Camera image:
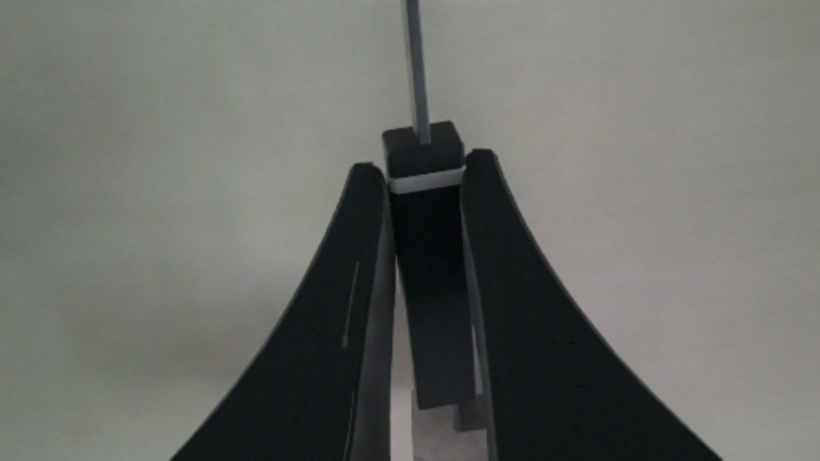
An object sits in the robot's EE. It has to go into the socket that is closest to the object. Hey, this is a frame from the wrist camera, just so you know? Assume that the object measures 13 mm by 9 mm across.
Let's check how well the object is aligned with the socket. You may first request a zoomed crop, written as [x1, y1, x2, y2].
[320, 171, 610, 461]
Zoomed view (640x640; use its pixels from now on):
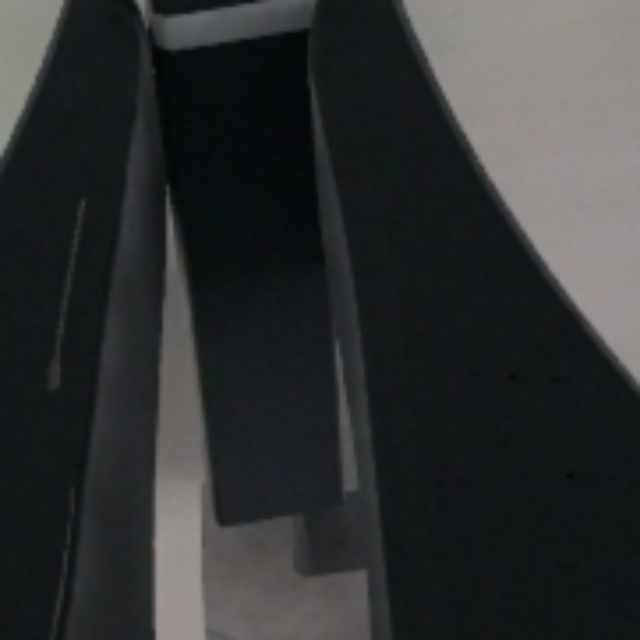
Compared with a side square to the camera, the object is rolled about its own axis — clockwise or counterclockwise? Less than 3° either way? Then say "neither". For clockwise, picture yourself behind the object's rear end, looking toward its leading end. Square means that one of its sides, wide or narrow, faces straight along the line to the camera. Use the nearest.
Counterclockwise
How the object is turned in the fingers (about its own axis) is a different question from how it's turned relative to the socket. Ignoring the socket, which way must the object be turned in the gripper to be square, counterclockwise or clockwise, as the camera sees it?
It must be turned clockwise in the gripper.
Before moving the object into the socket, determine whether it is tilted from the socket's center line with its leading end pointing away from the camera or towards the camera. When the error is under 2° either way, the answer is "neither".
neither
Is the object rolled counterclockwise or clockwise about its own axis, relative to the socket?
Counterclockwise
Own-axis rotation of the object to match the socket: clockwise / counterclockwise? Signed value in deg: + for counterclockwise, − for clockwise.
-8
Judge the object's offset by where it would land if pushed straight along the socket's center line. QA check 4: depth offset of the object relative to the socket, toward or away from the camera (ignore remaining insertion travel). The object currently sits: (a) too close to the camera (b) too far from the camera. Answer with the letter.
a
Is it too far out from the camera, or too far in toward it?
Too far in toward the camera, 3.2 mm.
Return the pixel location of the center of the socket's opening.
(359, 528)
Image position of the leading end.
(274, 489)
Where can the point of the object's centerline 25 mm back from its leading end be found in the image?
(257, 302)
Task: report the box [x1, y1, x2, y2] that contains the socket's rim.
[288, 479, 436, 579]
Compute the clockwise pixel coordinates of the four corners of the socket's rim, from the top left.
(288, 500), (421, 479), (436, 558), (294, 579)
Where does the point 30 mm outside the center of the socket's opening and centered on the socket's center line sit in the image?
(314, 320)
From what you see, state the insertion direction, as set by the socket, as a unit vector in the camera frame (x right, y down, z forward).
[0.20, 0.80, 0.56]
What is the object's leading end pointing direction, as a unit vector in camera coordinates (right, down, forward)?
[0.09, 0.81, 0.58]
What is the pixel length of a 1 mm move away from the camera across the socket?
7.5
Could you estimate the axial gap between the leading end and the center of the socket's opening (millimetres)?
12.3
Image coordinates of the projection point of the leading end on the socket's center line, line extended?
(342, 448)
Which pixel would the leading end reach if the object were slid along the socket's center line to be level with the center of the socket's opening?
(294, 568)
